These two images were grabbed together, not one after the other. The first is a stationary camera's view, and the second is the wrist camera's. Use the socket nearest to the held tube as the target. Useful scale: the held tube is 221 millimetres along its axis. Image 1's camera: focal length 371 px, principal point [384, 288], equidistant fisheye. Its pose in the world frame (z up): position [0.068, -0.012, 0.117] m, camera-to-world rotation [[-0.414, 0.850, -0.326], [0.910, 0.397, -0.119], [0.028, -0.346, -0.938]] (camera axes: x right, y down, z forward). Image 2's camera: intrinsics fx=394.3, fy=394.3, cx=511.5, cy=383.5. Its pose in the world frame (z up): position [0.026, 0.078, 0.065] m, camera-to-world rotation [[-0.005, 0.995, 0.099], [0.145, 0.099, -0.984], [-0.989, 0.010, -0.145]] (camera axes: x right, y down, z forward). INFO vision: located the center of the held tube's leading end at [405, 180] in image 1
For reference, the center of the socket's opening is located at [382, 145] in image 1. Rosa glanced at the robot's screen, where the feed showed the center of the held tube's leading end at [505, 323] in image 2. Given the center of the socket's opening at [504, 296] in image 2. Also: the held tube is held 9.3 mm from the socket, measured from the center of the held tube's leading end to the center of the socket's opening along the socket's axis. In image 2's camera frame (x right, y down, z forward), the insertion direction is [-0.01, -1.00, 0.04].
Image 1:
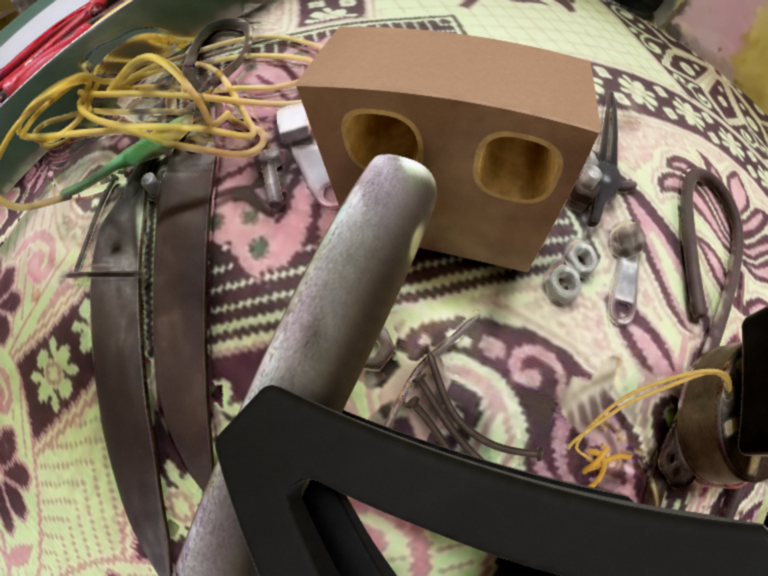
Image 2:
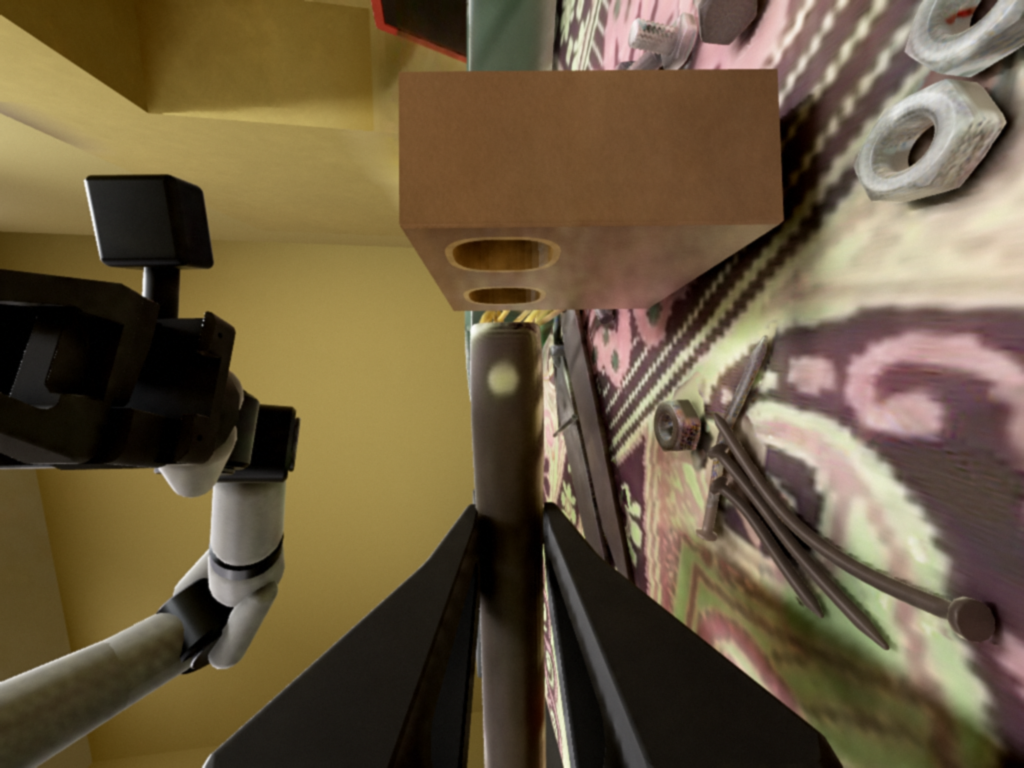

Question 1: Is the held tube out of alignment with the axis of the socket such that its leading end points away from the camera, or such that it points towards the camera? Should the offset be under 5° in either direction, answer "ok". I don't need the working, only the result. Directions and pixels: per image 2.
towards
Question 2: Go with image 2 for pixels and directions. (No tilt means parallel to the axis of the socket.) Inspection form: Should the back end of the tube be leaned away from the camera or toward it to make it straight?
The back end should be leaned 7° toward the camera.
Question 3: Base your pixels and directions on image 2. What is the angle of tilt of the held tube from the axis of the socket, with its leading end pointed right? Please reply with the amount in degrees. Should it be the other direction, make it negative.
-1
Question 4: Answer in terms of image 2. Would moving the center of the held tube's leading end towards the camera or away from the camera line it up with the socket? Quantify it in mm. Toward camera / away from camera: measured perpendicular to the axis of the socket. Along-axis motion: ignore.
8.1 mm away
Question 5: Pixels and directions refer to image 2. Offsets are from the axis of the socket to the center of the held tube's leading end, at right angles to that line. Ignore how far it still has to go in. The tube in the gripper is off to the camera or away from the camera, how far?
To the camera, 8.1 mm.
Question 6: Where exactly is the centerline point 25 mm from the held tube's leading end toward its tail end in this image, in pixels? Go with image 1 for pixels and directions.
[356, 278]
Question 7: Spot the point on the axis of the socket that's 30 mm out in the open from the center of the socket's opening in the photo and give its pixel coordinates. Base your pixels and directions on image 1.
[339, 254]
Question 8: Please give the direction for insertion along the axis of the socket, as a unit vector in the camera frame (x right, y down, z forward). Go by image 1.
[0.29, -0.90, 0.34]
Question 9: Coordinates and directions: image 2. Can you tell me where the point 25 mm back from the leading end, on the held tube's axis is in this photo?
[507, 416]
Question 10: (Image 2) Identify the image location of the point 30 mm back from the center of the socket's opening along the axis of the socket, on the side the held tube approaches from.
[506, 401]
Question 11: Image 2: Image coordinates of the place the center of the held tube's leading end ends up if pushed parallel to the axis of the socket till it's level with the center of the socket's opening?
[504, 288]
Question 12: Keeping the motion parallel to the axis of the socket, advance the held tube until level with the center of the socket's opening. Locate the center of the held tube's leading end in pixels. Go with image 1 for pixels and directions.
[415, 151]
